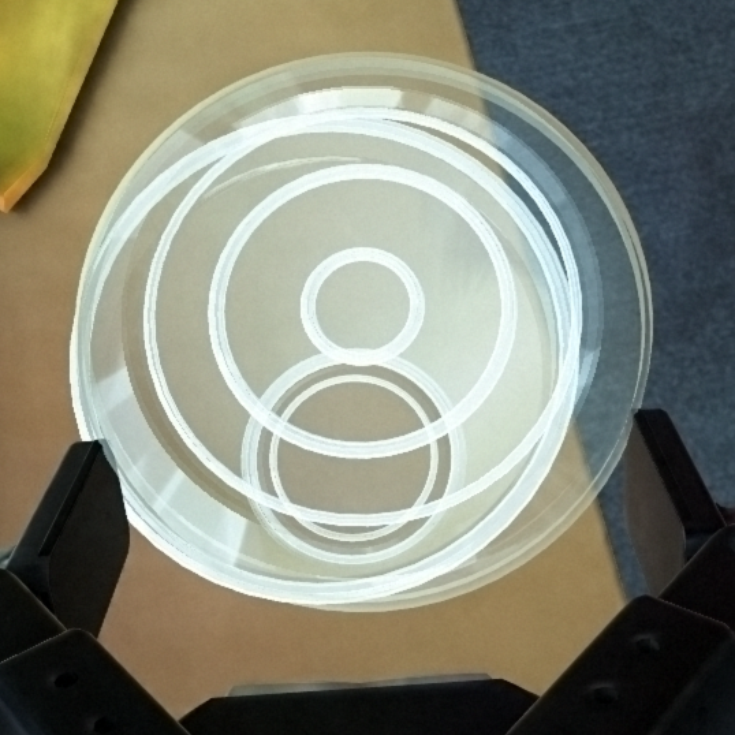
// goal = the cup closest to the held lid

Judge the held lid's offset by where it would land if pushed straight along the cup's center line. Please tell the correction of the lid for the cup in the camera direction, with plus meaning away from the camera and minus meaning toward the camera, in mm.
+1.8 mm
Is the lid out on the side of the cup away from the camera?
No
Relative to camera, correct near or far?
Far
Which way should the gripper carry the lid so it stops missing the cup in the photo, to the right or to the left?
It should carry it to the left.
